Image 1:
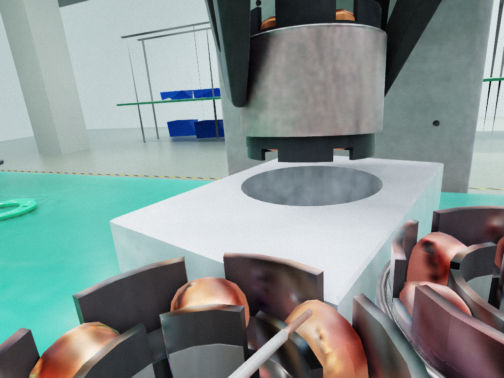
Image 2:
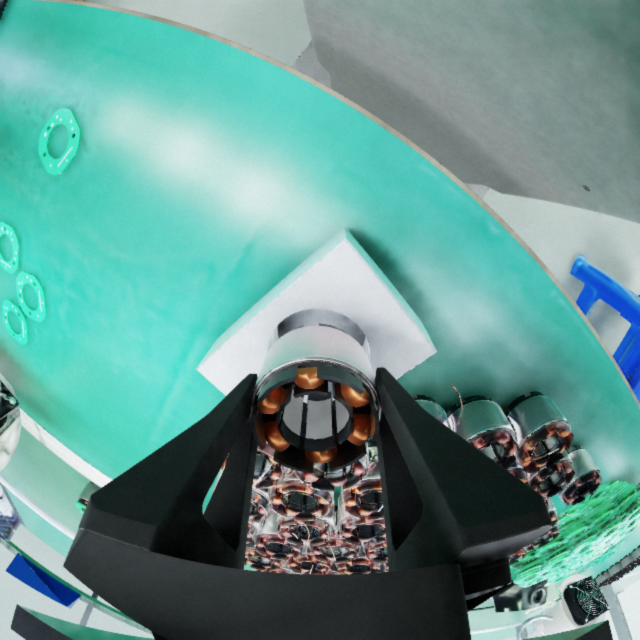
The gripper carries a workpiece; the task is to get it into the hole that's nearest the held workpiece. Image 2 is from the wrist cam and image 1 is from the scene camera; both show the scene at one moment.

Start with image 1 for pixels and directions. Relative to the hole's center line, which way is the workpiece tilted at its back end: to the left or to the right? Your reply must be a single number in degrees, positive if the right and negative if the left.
+1

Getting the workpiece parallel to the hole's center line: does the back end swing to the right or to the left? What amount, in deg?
left, 1°

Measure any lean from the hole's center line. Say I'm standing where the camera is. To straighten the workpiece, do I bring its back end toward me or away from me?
Toward

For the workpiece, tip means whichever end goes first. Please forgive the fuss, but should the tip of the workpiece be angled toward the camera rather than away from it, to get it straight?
No
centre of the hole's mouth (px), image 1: [309, 182]
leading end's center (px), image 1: [308, 154]
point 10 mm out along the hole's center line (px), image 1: [308, 152]
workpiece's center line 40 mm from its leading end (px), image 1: [309, 22]
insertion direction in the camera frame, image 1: [0.07, 0.95, 0.30]
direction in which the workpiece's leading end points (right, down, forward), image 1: [0.03, 0.98, 0.21]
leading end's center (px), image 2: [317, 368]
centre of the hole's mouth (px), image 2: [318, 356]
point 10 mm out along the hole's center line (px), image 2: [316, 368]
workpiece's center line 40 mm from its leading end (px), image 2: [314, 427]
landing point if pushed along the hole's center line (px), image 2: [318, 356]
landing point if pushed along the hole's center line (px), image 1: [309, 182]

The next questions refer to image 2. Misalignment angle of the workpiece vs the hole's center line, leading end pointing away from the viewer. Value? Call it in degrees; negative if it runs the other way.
+5
